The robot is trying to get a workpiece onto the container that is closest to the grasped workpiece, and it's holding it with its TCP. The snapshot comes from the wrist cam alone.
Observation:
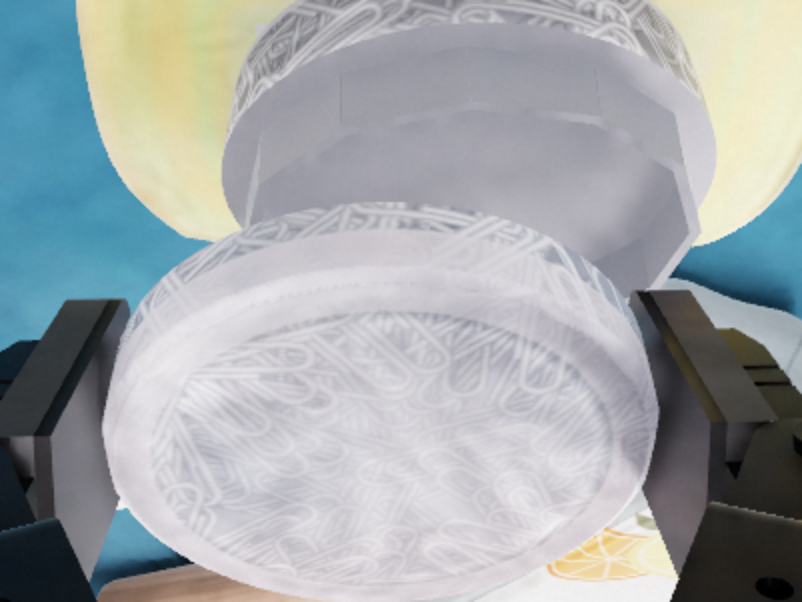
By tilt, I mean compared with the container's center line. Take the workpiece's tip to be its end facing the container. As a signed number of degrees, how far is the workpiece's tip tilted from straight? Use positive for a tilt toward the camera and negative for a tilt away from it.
-12°
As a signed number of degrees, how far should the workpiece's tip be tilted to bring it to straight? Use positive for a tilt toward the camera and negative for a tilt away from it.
+12°
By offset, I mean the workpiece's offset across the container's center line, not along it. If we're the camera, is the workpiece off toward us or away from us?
away from us
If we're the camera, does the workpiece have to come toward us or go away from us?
toward us
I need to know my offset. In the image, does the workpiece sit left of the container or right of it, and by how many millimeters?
Left of it, 11.3 mm
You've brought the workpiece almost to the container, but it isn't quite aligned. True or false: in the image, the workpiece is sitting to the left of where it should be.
True
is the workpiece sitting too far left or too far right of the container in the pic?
too far left
